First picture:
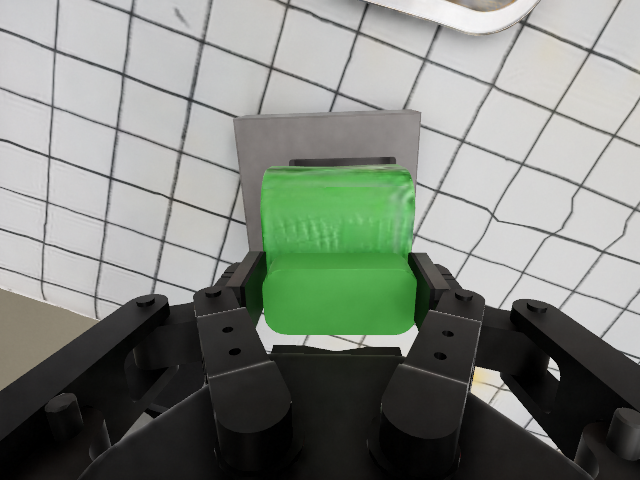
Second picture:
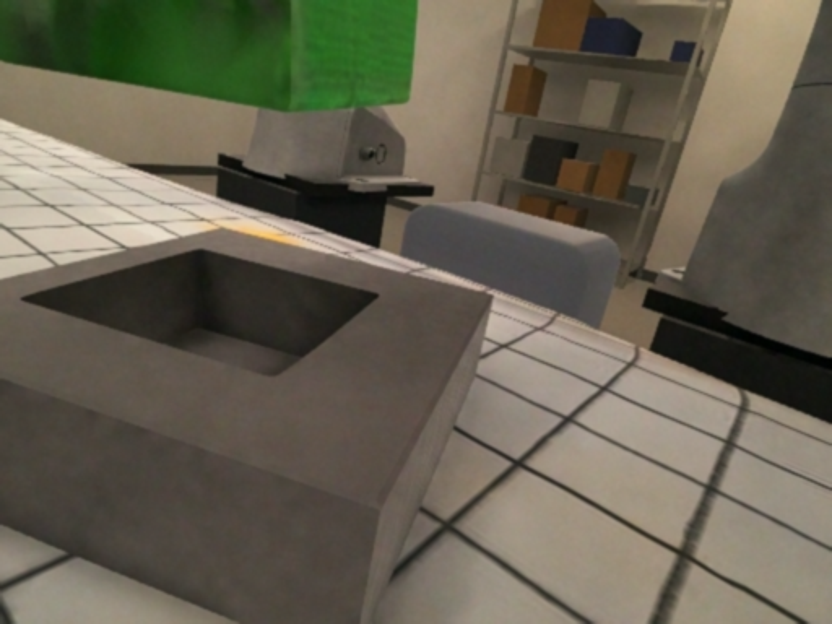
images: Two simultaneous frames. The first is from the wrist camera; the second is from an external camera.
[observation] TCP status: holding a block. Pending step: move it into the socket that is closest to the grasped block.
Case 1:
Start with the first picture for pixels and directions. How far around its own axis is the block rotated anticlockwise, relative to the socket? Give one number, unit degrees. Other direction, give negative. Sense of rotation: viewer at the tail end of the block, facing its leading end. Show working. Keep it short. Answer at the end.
Across its leading end, its midline runs from [273, 227] to [396, 226]
Matched to the socket, that would run from [273, 228] to [396, 225]
So it's rolled about 1° clockwise
Answer: -1
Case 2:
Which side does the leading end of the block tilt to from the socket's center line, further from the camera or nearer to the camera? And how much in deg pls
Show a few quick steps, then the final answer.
Leading end at [334, 227]
50 mm back along its center line: [335, 261]
If it were straight, that would be at [333, 272]
The difference has a component of 10.6 px nearer to the camera
At about 2.3 px/mm, that's 10.6 / 2.3 = 4.6 mm
Its tail end leans asin(4.6 / 50) = 5° that way, so its leading end points further from the camera
Answer: further, 5 degrees
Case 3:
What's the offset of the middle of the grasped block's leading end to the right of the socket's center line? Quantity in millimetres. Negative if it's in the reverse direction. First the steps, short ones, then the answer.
Leading end at [334, 227], socket at [342, 209]
Gap along the axis ≈ 54.7 mm
Pushed straight in, it lands at [335, 197]
Its miss has a component of 7.0 px to the left
Scale that way ≈ 1.51 px/mm
Offset = 7.0 / 1.51 = 4.6 mm
Answer: -4.6
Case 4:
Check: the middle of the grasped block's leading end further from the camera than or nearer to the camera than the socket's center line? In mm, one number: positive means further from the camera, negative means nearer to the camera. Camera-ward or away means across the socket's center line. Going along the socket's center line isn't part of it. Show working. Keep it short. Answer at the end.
The first picture: leading end at [334, 227], socket at [342, 209]
The second picture: leading end at [237, 87], socket at [228, 296]
Let g be the gap along the axis, d the offset away from the first picture's camera, and s the offset to the right in the first picture
s ≈ -4.7 mm
In the first picture it looks 9.0 mm out along the axis: 0.31 g + 0.95 d + 0.03 s = 9.0
In the second picture it looks 47.9 mm out along the axis: 0.94 g + 0.29 d + 0.19 s = 47.9
Solving: g = 54.4 mm, d = -8.1 mm
Answer: -8.1
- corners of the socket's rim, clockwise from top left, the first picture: [287, 159], [396, 156], [392, 254], [294, 255]
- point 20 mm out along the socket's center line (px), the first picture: [342, 219]
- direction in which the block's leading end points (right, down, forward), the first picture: [0.03, -0.30, 0.95]
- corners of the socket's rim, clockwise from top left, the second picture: [14, 298], [200, 247], [383, 295], [276, 379]
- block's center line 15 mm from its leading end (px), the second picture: [237, 12]
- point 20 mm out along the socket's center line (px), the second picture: [232, 226]
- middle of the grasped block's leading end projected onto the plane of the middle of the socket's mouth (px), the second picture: [225, 308]
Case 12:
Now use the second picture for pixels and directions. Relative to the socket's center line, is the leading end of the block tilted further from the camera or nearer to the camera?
further
